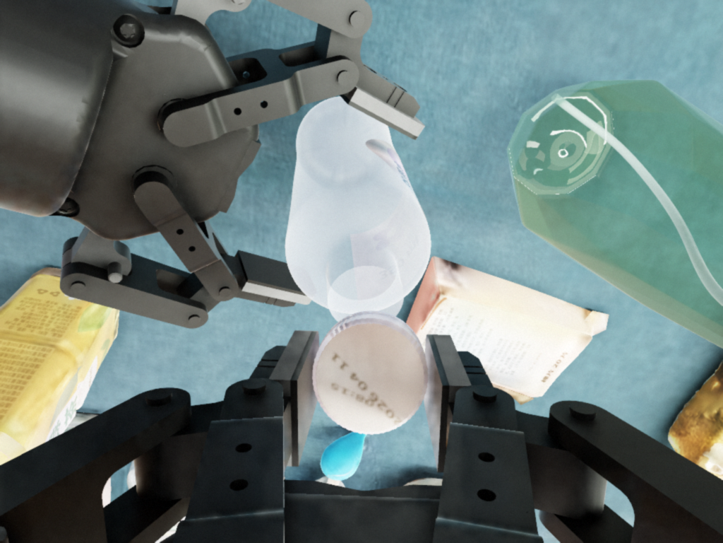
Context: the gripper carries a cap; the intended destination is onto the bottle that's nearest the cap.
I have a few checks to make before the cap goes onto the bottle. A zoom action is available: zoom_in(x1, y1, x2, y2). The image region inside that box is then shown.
zoom_in(260, 200, 520, 460)
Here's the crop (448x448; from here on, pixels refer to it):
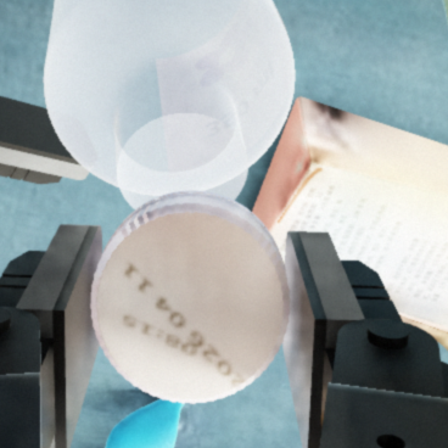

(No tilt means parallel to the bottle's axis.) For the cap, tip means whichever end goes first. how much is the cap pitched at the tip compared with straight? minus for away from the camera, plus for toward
-31°

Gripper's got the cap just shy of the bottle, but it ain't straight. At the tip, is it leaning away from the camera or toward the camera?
Away

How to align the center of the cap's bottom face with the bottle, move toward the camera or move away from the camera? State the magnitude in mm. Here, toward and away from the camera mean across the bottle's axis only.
12 mm toward

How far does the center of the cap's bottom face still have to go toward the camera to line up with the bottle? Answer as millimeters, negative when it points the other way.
+12

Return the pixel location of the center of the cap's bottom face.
[192, 283]

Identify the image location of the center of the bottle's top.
[182, 170]

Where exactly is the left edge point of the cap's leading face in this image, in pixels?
[100, 298]

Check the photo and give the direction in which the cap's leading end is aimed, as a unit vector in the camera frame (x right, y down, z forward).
[0.03, 0.01, 1.00]

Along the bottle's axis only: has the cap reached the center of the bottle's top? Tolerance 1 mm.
No

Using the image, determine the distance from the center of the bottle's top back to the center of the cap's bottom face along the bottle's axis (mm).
19

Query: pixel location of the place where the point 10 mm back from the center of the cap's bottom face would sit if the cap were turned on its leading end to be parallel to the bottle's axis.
[198, 321]

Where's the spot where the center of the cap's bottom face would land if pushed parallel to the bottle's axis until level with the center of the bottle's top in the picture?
[182, 221]
